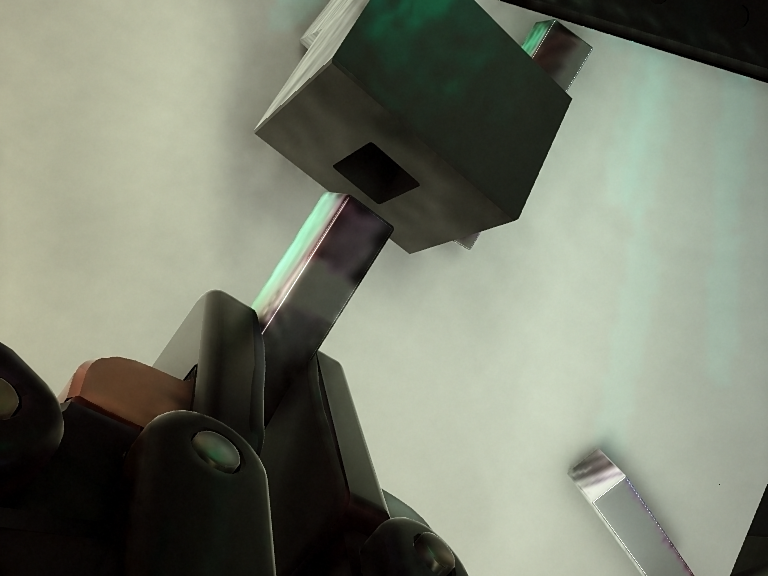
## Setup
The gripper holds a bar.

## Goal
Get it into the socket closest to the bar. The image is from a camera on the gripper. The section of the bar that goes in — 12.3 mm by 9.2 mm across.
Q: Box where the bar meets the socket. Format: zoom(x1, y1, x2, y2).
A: zoom(220, 60, 590, 430)
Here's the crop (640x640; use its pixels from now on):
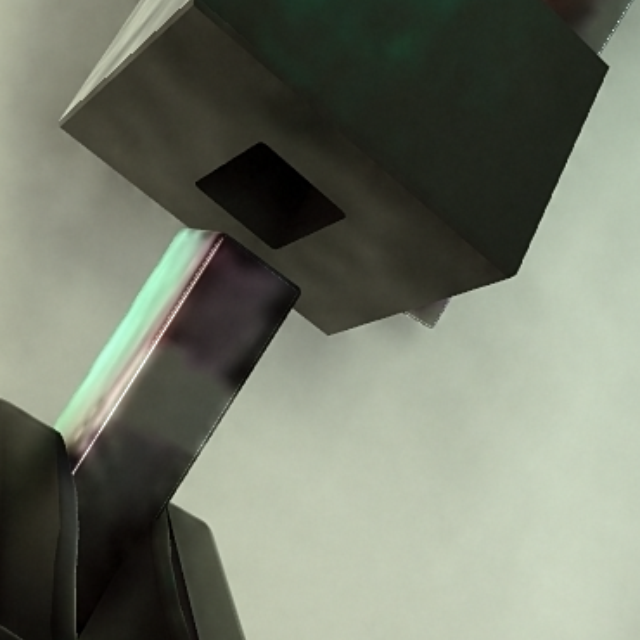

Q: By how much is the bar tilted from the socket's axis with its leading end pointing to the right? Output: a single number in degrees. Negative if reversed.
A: +3

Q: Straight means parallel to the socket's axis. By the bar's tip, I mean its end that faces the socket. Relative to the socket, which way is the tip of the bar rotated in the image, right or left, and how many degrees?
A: Right, 3 degrees

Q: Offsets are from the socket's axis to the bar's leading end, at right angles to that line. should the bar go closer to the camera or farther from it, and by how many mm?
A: farther from the camera, 3.9 mm

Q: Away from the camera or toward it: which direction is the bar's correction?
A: Away from the camera.

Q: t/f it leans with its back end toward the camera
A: false

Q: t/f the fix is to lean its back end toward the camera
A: true

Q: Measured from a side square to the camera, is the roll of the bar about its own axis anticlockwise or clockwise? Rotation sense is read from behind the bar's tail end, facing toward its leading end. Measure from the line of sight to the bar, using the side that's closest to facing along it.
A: Clockwise
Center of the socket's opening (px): [268, 199]
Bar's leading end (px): [241, 256]
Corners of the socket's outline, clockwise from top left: [191, 184], [261, 140], [350, 215], [274, 250]
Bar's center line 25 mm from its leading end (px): [85, 498]
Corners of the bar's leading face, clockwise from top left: [180, 225], [223, 229], [307, 291], [257, 280]
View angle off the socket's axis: 60°
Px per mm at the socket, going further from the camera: 5.4
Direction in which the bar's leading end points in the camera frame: [0.54, -0.84, 0.07]

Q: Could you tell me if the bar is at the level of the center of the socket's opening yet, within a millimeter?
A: No
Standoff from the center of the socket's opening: 0.86 cm
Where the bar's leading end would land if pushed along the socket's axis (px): [283, 182]
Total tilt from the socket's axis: 19°
